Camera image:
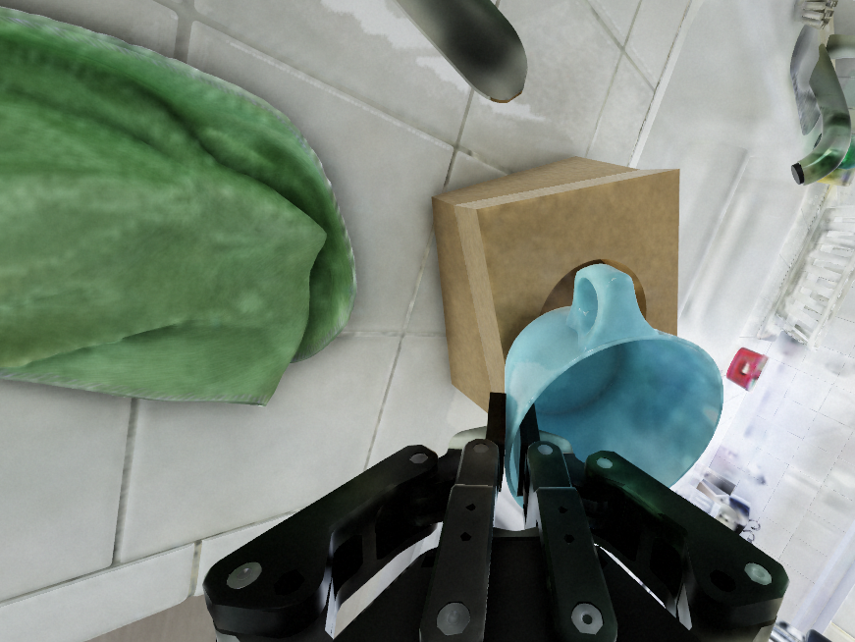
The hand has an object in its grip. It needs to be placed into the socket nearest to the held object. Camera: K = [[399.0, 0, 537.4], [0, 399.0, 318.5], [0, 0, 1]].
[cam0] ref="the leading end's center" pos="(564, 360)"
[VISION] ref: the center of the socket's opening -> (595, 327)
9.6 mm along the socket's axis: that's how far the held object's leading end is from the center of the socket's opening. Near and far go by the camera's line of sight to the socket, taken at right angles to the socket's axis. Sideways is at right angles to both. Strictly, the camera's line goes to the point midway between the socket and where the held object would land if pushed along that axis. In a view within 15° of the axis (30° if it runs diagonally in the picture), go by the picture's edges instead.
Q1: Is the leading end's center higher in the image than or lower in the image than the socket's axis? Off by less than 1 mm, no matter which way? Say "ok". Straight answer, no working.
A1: Lower

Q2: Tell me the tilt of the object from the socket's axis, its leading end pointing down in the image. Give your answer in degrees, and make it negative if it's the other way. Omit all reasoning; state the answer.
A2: -13

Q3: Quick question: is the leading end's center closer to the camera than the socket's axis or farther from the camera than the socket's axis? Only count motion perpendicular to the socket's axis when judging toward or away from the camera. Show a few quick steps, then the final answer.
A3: Leading end at (564, 360), socket at (595, 327)
Gap along the axis ≈ 9.6 mm
Pushed straight in, it lands at (554, 354)
Its miss has a component of 21.3 px closer to the camera
Scale that way ≈ 1.32 px/mm
Offset = 21.3 / 1.32 = 16.1 mm
Final answer: Closer

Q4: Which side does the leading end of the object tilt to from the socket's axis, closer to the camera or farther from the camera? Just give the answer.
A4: Farther
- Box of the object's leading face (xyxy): [505, 304, 619, 409]
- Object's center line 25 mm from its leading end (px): (582, 387)
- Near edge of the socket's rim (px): (547, 296)
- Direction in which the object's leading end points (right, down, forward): [-0.31, -0.44, 0.84]
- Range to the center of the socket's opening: 23.6 cm
